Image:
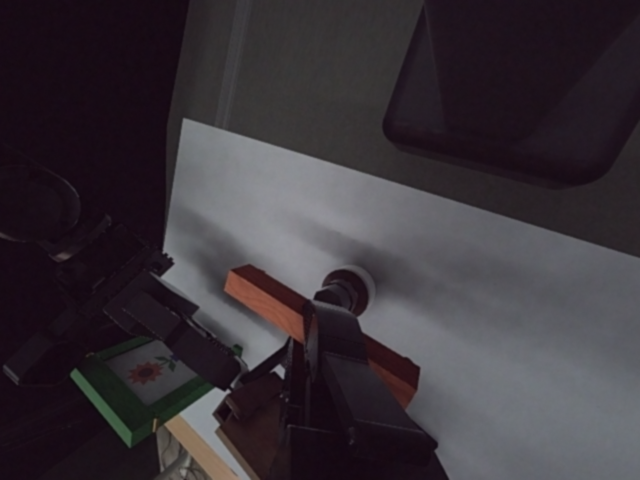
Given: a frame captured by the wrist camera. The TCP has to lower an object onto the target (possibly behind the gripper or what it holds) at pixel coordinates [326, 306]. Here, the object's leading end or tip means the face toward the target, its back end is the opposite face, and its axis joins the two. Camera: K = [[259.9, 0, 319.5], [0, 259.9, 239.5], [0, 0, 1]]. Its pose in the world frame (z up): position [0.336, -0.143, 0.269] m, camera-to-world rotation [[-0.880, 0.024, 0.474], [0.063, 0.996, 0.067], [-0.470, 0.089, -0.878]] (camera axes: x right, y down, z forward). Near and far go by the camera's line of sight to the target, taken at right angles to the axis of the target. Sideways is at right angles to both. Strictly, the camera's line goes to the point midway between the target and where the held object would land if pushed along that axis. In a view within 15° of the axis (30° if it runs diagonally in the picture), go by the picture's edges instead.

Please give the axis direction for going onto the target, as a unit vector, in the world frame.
[0.00, 0.00, -1.00]

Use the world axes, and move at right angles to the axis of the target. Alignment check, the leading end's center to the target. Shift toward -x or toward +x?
+x
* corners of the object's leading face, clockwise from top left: (263, 269), (410, 358), (407, 362), (262, 273)
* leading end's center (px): (328, 311)

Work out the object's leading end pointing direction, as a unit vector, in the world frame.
[0.04, -0.04, -1.00]

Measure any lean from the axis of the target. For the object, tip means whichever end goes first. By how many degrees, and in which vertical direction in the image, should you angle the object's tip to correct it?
3° down
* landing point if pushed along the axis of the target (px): (331, 308)
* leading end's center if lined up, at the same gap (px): (323, 308)

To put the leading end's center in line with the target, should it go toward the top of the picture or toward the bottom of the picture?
up

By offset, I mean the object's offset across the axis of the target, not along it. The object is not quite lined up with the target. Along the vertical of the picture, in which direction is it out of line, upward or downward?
Downward

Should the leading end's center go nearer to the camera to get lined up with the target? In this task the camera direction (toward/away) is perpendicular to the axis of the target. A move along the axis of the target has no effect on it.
no

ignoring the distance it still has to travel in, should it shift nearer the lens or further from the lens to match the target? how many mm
further from the lens, 2.2 mm
